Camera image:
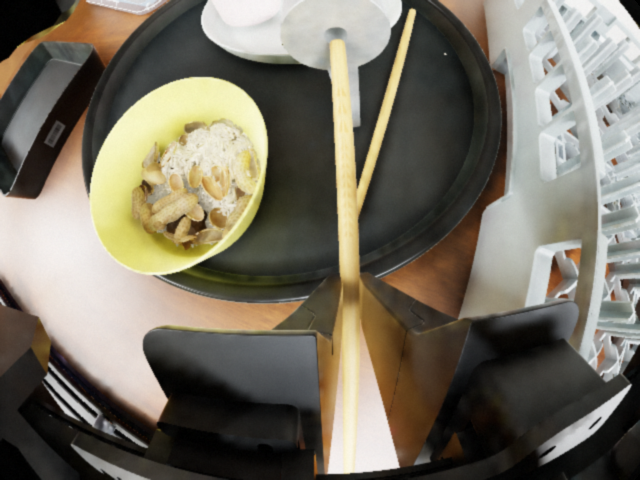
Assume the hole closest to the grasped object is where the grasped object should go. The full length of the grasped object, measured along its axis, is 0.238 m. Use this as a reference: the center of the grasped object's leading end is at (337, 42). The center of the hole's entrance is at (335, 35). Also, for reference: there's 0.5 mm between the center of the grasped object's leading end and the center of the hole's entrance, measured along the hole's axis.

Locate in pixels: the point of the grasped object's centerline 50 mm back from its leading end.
(344, 142)

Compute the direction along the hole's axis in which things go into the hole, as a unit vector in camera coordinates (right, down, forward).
[-0.03, -0.99, 0.14]

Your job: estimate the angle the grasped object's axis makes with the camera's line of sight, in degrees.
50.9°

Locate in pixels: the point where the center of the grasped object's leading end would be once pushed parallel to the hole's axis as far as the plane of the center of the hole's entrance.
(337, 41)

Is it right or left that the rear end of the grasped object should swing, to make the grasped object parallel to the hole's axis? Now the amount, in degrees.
Right, 0.9°

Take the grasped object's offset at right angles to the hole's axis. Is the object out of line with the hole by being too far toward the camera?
No

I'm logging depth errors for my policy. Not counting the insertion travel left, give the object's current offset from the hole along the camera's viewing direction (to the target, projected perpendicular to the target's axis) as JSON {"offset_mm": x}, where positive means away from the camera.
{"offset_mm": 3.9}

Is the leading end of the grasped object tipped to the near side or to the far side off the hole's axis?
Near side

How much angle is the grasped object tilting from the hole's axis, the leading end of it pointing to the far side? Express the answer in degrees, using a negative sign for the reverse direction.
-10.0
